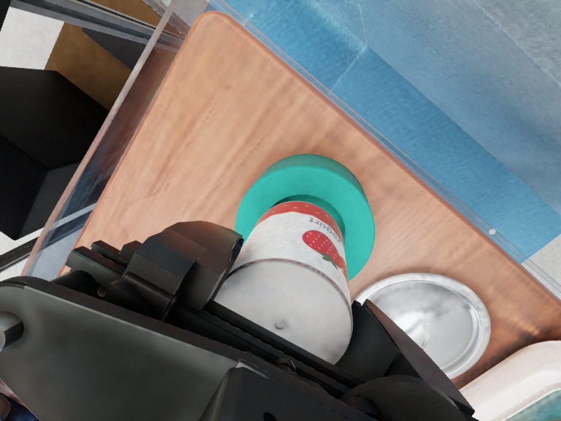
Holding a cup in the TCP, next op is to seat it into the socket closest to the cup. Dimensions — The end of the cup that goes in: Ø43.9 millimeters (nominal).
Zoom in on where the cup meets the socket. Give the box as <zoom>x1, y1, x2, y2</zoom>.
<zoom>200, 130, 430, 360</zoom>
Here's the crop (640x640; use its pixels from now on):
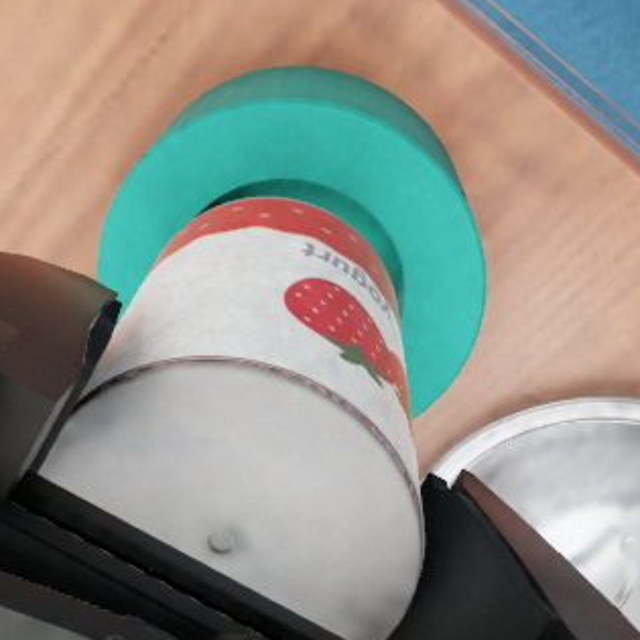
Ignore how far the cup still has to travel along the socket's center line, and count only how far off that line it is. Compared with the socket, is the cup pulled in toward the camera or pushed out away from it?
Pulled in
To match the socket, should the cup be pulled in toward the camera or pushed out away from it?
Pushed out
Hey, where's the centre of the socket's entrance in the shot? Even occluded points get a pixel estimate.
(285, 290)
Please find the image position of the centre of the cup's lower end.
(270, 313)
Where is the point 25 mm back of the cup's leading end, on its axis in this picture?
(255, 385)
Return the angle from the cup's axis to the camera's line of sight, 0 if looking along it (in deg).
26°
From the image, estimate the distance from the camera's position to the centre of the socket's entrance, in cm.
17.6 cm
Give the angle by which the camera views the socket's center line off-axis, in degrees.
25°
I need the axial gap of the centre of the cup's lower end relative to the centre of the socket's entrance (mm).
21 mm
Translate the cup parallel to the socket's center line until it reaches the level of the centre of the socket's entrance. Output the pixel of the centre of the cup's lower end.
(279, 267)
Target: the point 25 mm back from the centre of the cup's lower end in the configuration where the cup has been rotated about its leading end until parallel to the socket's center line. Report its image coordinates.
(255, 387)
